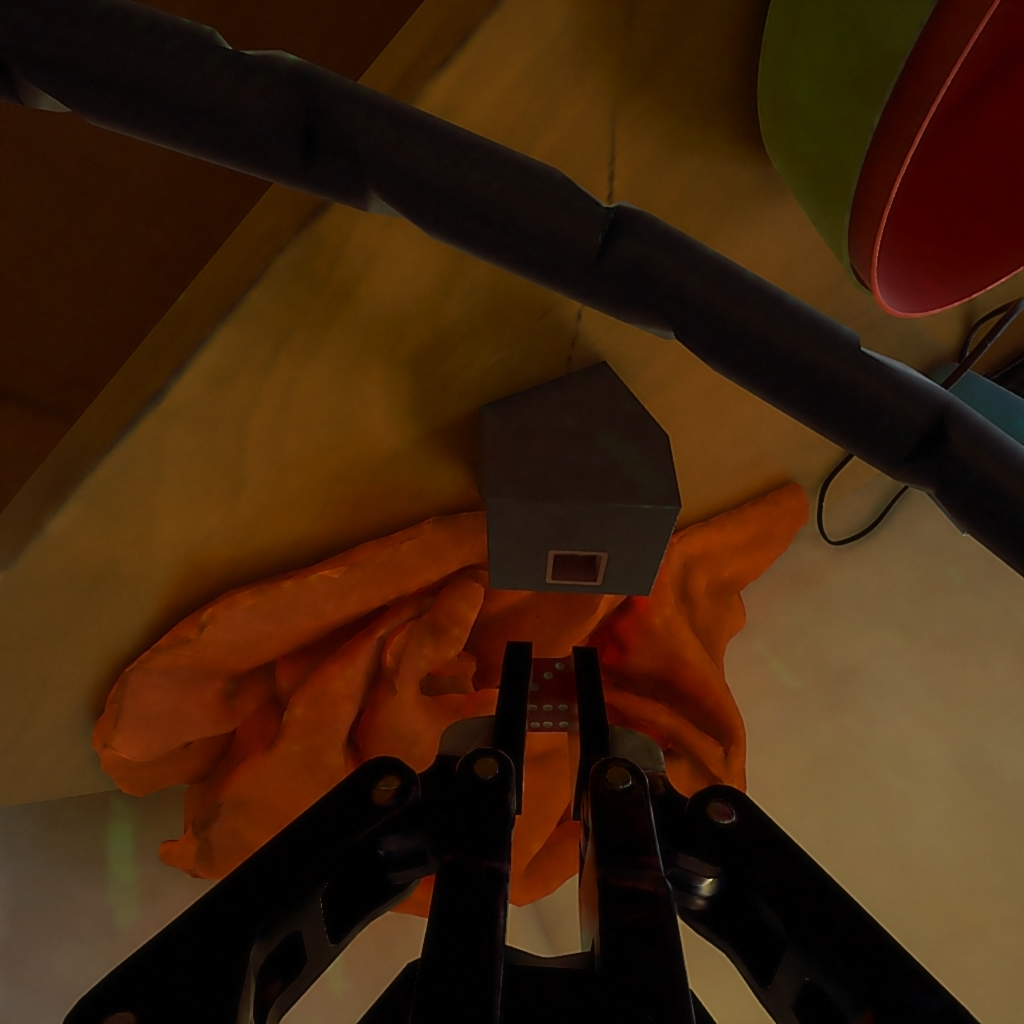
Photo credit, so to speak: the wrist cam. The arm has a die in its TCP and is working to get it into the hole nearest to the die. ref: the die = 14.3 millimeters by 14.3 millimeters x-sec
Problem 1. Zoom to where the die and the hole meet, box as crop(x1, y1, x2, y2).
crop(380, 530, 640, 790)
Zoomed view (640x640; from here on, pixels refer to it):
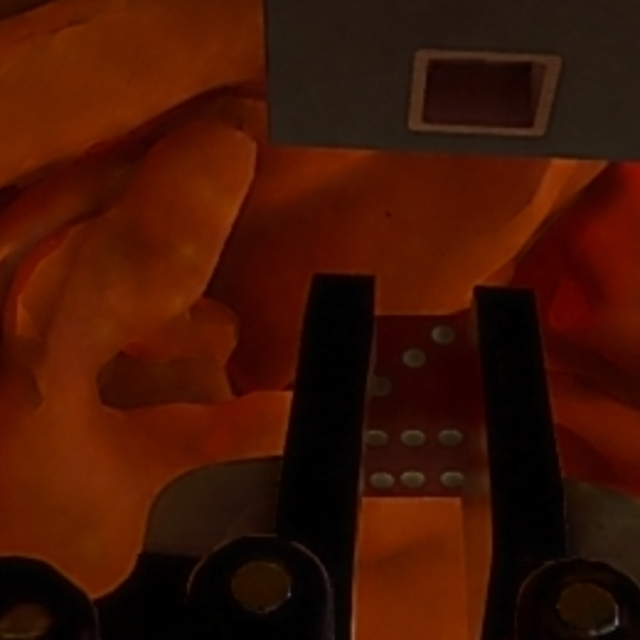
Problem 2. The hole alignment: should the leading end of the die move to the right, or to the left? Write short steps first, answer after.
Leading end at (415, 354), hole at (482, 94)
Gap along the axis ≈ 34.4 mm
Pushed straight in, it lands at (417, 105)
Its miss has a component of 65.2 px to the left
Scale that way ≈ 7.73 px/mm
Offset = 65.2 / 7.73 = 8.4 mm
So: Right
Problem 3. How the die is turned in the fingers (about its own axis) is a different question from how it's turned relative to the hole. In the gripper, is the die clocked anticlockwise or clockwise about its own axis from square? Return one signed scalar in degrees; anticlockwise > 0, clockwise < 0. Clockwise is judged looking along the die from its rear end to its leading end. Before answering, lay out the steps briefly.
Across its leading end, its midline runs from (353, 354) to (477, 354)
Square in the fingers, that would run from (353, 350) to (477, 358)
So it's rolled about 6° anticlockwise
So: +6
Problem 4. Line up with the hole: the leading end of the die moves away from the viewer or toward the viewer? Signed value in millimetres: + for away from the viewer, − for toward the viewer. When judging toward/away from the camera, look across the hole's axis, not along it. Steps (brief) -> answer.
Leading end at (415, 354), hole at (482, 94)
Gap along the axis ≈ 34.4 mm
Pushed straight in, it lands at (417, 105)
Its miss has a component of 11.2 px away from the viewer
Scale that way ≈ 4.37 px/mm
Offset = 11.2 / 4.37 = 2.6 mm
So: -2.6
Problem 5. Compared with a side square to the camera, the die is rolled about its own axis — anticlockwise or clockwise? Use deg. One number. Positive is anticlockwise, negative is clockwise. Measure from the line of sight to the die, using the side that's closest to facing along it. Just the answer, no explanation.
+3
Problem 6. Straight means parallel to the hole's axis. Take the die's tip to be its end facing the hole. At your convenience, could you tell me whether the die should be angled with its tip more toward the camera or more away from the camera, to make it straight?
Toward
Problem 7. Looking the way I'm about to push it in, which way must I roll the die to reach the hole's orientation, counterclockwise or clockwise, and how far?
Clockwise, 6°.
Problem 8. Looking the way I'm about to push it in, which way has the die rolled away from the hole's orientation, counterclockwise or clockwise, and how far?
Counterclockwise, 6°.
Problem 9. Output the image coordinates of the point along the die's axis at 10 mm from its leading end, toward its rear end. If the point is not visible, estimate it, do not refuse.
(414, 427)
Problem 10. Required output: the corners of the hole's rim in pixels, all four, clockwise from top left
(428, 57), (547, 63), (533, 129), (420, 123)
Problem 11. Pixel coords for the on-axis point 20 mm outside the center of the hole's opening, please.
(486, 232)
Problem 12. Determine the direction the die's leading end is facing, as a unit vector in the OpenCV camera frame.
[0.06, -0.57, 0.82]
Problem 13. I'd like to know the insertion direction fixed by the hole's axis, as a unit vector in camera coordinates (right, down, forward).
[0.05, -0.76, 0.64]
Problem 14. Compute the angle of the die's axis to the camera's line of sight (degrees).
50°
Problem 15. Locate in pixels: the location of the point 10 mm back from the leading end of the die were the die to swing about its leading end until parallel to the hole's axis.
(414, 439)
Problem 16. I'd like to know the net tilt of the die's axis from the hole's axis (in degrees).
15°
